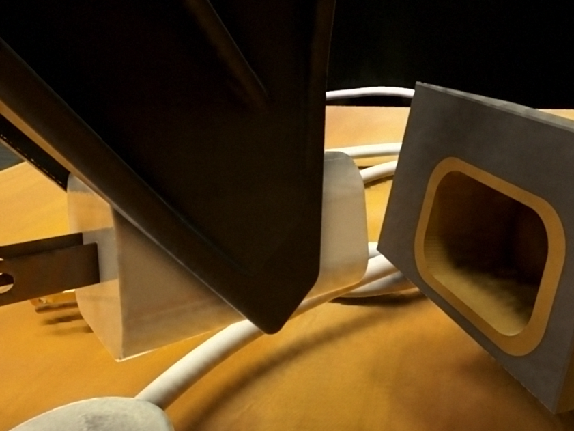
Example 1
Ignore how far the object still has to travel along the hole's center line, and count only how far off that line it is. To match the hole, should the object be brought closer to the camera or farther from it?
Closer
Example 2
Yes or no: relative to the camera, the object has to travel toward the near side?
Yes
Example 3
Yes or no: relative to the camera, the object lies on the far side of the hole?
Yes
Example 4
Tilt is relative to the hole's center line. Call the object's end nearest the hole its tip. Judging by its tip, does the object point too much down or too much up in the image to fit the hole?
up
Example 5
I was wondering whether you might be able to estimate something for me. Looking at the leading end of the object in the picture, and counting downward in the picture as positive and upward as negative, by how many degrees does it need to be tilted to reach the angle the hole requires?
+12.6°
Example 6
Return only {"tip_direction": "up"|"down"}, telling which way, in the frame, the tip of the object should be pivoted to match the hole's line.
{"tip_direction": "down"}
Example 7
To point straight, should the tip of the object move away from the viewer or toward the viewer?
toward
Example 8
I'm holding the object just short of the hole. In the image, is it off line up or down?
up
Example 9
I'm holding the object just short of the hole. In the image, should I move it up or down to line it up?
down
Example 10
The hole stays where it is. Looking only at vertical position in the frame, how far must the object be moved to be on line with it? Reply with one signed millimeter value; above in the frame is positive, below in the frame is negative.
-7 mm
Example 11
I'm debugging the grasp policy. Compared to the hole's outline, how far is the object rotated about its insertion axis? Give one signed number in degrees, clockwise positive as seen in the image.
-14.4°
